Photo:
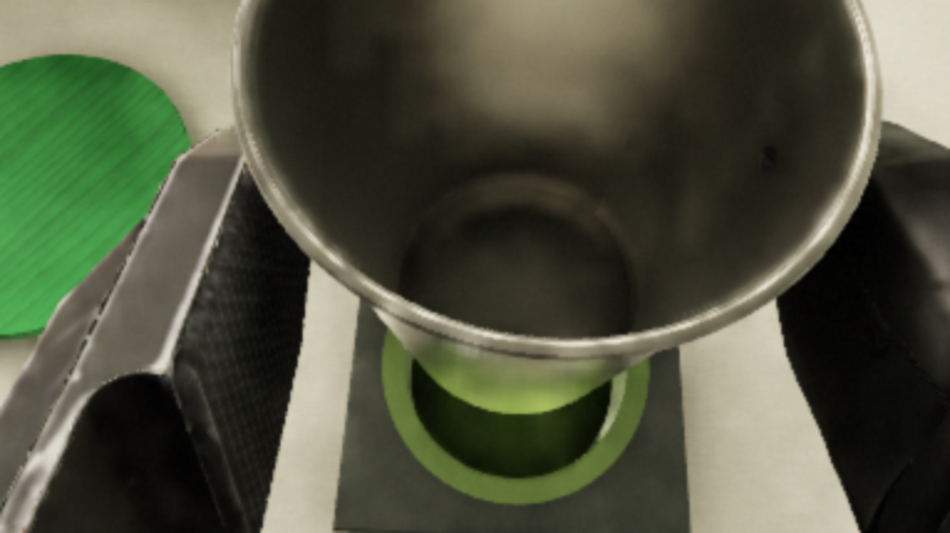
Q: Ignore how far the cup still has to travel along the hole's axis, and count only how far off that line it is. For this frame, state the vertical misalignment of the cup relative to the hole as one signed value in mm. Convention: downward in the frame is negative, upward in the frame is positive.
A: +5.8 mm
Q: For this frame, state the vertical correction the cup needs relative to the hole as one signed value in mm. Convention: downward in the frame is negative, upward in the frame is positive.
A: -5.8 mm
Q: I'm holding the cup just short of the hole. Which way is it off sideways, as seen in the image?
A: Left.
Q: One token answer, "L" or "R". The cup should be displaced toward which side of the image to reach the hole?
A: R
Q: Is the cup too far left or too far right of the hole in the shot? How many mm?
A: Left, 1.4 mm
